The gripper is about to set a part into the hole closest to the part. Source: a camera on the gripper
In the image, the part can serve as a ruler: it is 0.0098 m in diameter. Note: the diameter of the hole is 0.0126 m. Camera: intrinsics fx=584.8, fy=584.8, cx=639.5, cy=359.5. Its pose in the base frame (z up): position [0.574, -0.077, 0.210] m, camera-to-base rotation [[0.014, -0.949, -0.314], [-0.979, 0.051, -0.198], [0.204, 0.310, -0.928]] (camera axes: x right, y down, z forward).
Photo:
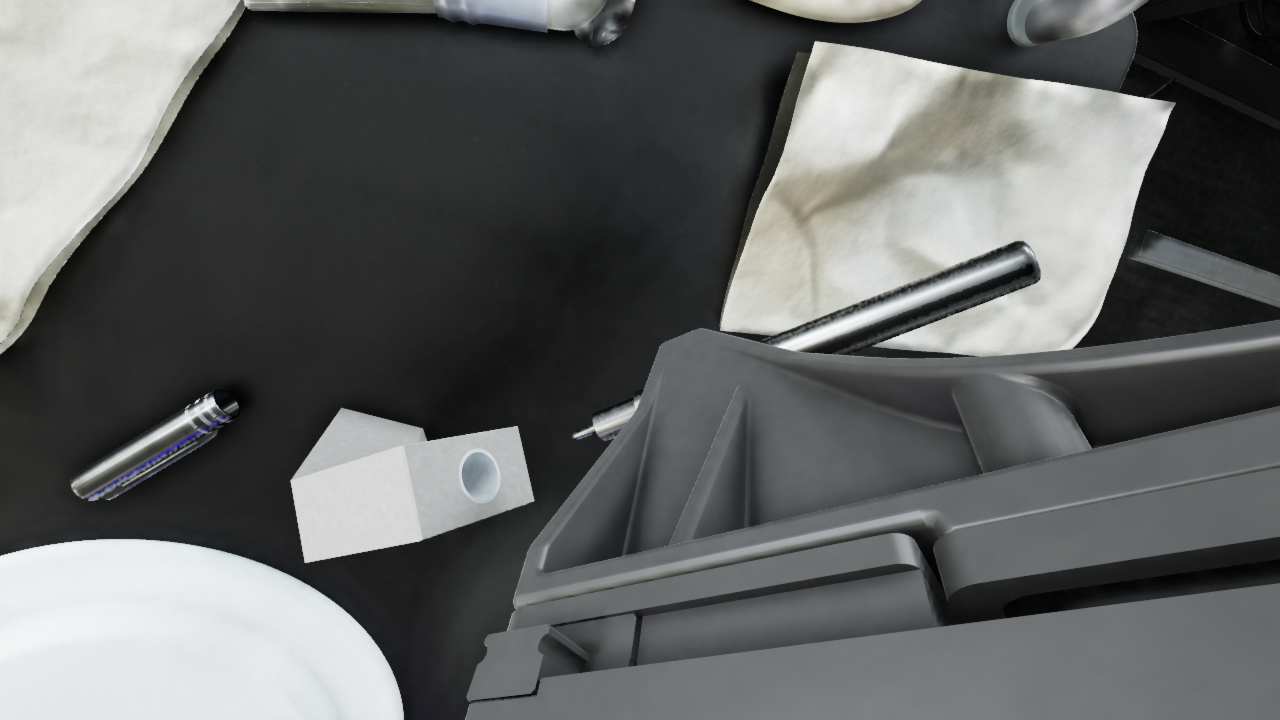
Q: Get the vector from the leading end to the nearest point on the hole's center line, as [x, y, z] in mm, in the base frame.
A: [-1.3, 4.6, 7.4]
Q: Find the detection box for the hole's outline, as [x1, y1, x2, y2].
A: [461, 452, 497, 499]
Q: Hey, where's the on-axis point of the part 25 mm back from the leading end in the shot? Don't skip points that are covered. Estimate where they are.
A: [655, 405]
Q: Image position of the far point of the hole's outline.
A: [496, 471]
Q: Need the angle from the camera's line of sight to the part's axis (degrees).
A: 57
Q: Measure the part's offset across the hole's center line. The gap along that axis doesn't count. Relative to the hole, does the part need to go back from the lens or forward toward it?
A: Forward toward the lens, 8 mm.
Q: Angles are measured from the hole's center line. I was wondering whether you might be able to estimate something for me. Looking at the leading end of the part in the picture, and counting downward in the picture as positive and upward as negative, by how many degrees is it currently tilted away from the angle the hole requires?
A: +5°
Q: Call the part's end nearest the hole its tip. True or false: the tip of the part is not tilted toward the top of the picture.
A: True
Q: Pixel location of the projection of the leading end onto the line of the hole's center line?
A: [556, 456]
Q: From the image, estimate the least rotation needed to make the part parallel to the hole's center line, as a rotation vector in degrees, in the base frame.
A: [-5, -4, -2]
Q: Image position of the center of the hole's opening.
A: [480, 475]
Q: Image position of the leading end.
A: [572, 436]
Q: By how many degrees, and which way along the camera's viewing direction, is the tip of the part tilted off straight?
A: 4° toward the camera
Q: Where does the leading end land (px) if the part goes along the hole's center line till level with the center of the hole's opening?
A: [498, 456]
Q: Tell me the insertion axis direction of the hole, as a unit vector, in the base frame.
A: [-0.42, 0.74, -0.53]
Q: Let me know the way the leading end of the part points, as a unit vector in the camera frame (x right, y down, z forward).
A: [-0.84, 0.36, 0.41]
